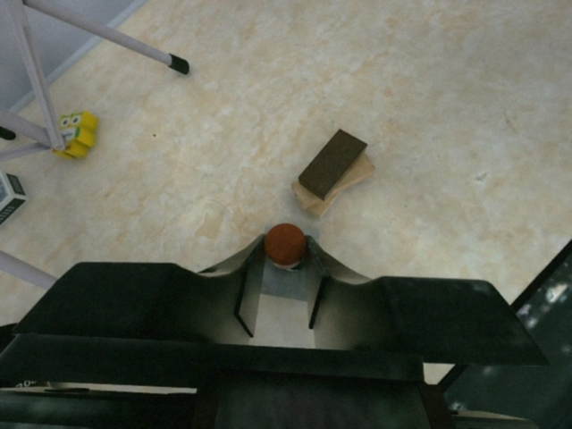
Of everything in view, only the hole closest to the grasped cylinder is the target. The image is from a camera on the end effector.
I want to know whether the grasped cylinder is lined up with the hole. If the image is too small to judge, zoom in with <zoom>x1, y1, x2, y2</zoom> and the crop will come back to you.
<zoom>250, 200, 350, 300</zoom>
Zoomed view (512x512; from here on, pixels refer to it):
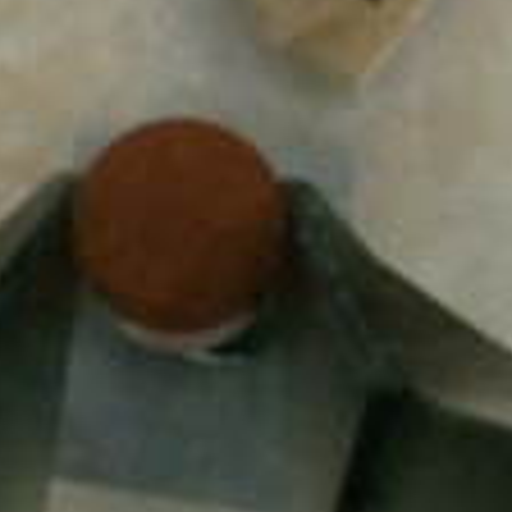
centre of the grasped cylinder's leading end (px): (181, 259)
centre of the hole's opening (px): (215, 268)
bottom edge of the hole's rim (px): (216, 362)
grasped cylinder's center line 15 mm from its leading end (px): (180, 241)
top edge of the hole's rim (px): (214, 179)
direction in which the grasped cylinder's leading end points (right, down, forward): [0.01, 0.37, 0.93]
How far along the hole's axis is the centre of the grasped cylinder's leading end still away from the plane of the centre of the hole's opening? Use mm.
Unclear from nearly end-on: about 2 to 19 mm. A side view would help.
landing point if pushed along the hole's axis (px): (190, 262)
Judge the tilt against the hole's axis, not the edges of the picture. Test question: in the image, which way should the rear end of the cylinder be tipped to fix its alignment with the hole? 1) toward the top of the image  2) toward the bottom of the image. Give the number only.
2
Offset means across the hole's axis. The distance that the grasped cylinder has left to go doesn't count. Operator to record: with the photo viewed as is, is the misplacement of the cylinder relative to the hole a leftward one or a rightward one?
Leftward
